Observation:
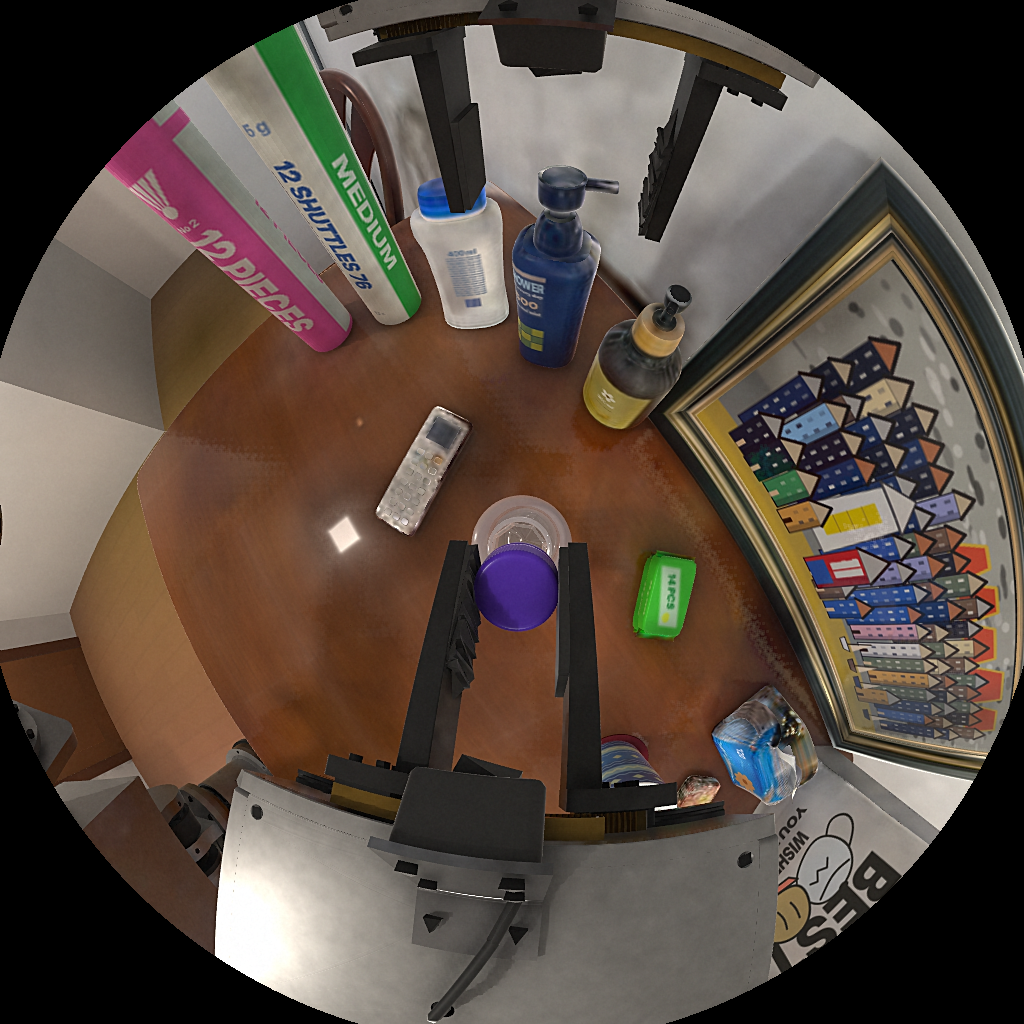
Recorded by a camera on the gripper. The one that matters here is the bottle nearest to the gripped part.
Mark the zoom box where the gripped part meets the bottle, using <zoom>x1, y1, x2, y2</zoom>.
<zoom>460, 490, 610, 640</zoom>
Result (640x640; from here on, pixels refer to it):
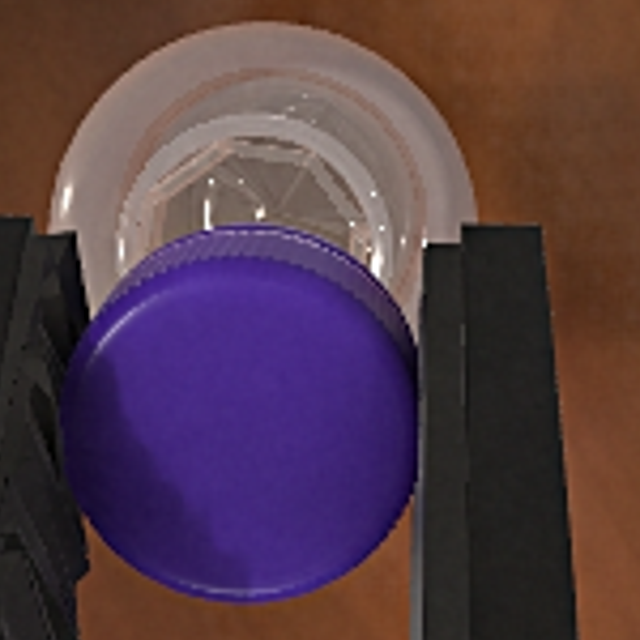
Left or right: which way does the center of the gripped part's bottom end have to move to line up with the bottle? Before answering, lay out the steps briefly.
Leading end at (253, 383), bottle at (248, 259)
Gap along the axis ≈ 18.0 mm
Pushed straight on, it lands at (258, 361)
Its miss has a component of 9.7 px right
Scale that way ≈ 9.94 px/mm
Offset = 9.7 / 9.94 = 1.0 mm
Final answer: Left
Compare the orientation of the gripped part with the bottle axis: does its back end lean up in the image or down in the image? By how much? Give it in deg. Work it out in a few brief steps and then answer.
Leading end at (253, 383)
10 mm back along its center line: (244, 417)
If it were straight, that would be at (249, 399)
The difference has a component of 18.5 px down in the image
At about 11.84 px/mm, that's 18.5 / 11.84 = 1.6 mm
Its back end leans asin(1.6 / 10) = 9° that way, so its leading end points up in the image
Final answer: 9 degrees down
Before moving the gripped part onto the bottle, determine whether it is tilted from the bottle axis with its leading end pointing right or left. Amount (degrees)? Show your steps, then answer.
Leading end at (253, 383)
10 mm back along its center line: (244, 417)
If it were straight, that would be at (249, 399)
The difference has a component of 5.3 px left
At about 12.03 px/mm, that's 5.3 / 12.03 = 0.4 mm
Its back end leans asin(0.4 / 10) = 2° that way, so its leading end points right
Final answer: 2 degrees right
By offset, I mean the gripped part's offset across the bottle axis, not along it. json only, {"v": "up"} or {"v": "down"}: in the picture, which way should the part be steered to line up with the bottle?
{"v": "up"}
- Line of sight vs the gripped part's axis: 17 degrees
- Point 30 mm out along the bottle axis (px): (237, 277)
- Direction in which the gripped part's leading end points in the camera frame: [0.09, -0.10, 0.99]
